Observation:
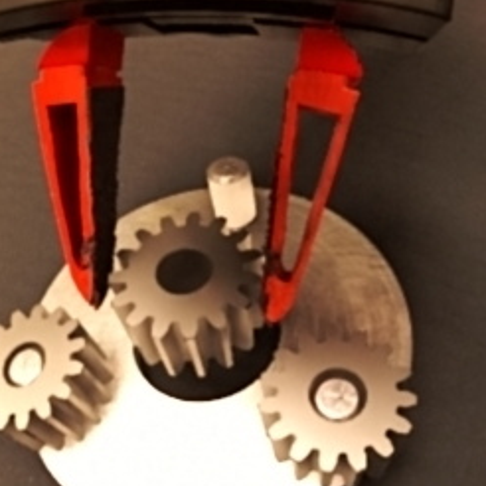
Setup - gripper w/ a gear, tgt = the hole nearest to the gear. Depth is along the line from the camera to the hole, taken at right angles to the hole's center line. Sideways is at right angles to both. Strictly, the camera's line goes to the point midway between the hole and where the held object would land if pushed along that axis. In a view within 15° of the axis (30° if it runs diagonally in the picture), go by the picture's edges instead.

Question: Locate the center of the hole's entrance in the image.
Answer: (205, 333)

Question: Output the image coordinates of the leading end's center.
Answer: (195, 314)

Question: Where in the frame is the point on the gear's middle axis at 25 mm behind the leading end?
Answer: (184, 271)

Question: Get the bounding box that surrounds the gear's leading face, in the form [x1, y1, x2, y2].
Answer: [128, 260, 263, 377]

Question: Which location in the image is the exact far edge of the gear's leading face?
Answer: (175, 264)

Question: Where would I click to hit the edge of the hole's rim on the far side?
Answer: (183, 278)

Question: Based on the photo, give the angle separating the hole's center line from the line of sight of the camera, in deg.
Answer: 31 degrees

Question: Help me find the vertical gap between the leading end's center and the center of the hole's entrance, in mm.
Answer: 14.2 mm

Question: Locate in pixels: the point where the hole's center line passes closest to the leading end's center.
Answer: (196, 312)

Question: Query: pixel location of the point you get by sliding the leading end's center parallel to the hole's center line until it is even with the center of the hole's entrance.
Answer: (204, 336)

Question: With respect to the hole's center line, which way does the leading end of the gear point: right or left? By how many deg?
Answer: left, 3 degrees

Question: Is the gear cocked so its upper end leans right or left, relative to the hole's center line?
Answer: right
